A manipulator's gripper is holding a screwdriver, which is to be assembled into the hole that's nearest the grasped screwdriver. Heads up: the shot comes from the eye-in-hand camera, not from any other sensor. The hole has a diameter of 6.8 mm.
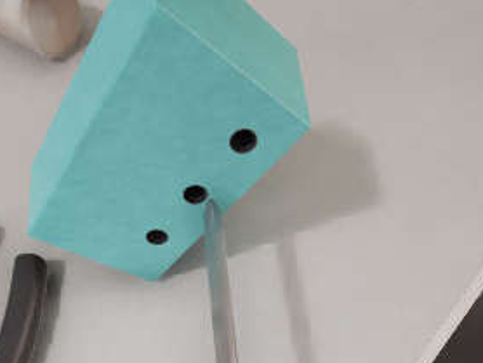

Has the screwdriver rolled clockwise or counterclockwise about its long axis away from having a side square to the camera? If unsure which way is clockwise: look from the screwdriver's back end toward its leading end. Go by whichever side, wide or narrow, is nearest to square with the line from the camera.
clockwise
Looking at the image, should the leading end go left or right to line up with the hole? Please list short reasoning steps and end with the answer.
Leading end at (210, 199), hole at (195, 194)
Gap along the axis ≈ 2.4 mm
Pushed straight in, it lands at (209, 193)
Its miss has a component of 14.7 px right
Scale that way ≈ 3.33 px/mm
Offset = 14.7 / 3.33 = 4.4 mm
Final answer: left
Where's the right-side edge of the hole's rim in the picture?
(206, 193)
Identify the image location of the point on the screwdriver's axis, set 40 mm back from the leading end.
(221, 314)
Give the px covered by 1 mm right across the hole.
3.3
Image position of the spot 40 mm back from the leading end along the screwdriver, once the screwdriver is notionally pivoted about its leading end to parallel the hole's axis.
(221, 316)
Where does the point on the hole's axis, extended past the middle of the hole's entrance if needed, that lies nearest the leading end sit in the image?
(195, 201)
